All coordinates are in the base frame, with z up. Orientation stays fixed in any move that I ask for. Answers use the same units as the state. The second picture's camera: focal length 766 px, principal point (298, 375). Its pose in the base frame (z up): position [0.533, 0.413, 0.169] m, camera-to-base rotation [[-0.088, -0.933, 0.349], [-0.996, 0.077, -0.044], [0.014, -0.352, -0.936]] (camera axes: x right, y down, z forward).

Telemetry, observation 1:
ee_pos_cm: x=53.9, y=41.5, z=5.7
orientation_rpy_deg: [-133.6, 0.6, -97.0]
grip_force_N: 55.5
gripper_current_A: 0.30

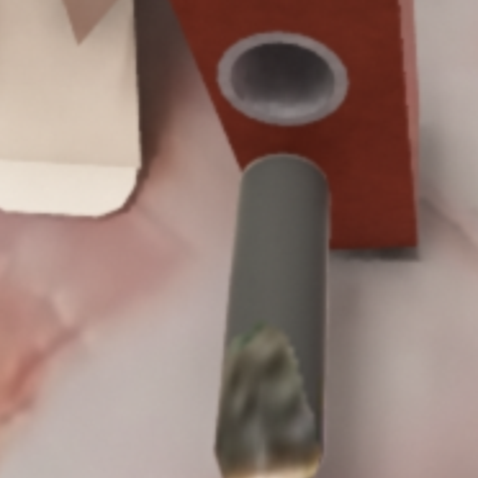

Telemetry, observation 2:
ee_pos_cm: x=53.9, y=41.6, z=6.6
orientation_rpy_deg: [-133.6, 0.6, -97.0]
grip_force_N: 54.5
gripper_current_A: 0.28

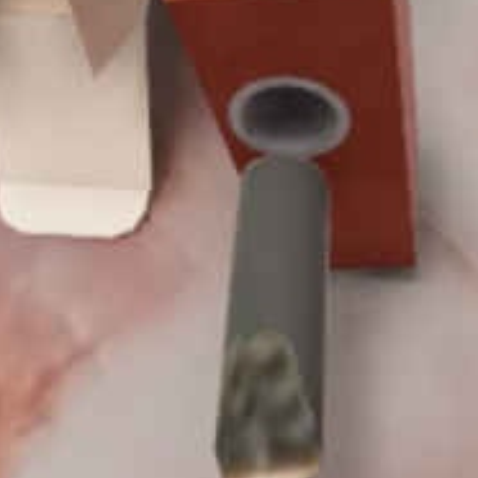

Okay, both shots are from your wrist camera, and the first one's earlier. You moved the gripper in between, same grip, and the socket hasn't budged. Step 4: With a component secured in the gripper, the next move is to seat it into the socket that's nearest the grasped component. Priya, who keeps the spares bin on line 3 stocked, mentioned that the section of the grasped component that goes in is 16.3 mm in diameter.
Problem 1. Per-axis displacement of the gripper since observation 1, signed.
x=0.0, y=0.1, z=0.9
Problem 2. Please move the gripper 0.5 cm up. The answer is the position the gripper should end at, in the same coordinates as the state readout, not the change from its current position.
x=53.9, y=41.6, z=7.1
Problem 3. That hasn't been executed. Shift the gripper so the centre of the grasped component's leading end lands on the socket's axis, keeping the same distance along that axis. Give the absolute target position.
x=53.9, y=41.6, z=7.0
